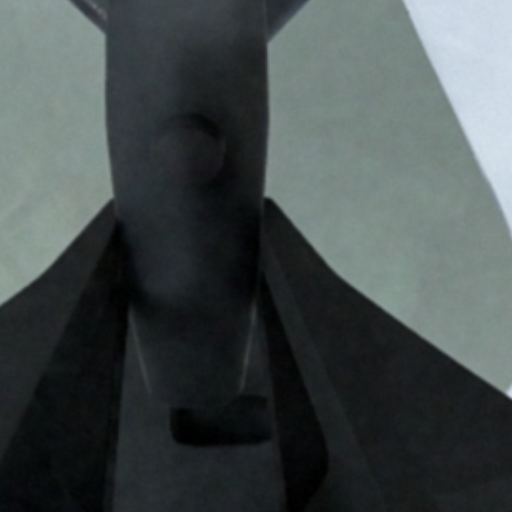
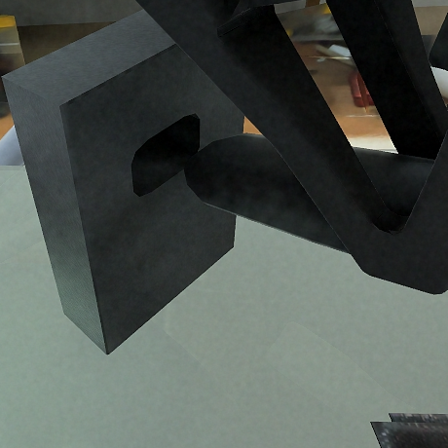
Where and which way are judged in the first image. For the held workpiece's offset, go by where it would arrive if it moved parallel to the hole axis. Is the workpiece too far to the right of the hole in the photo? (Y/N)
N

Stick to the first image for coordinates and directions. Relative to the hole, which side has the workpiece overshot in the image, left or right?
Left

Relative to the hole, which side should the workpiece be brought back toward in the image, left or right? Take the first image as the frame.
Right

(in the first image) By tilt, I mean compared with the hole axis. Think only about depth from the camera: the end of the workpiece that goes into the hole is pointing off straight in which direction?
Away from the camera

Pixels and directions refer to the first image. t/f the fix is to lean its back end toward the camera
false

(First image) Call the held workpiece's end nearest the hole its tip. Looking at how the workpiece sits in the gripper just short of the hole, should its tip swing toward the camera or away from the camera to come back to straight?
Its tip should swing 14° toward the camera.

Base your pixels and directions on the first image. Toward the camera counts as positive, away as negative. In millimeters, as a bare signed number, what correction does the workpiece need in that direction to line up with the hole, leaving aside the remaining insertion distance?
3.3

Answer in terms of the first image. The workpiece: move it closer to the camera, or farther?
Closer
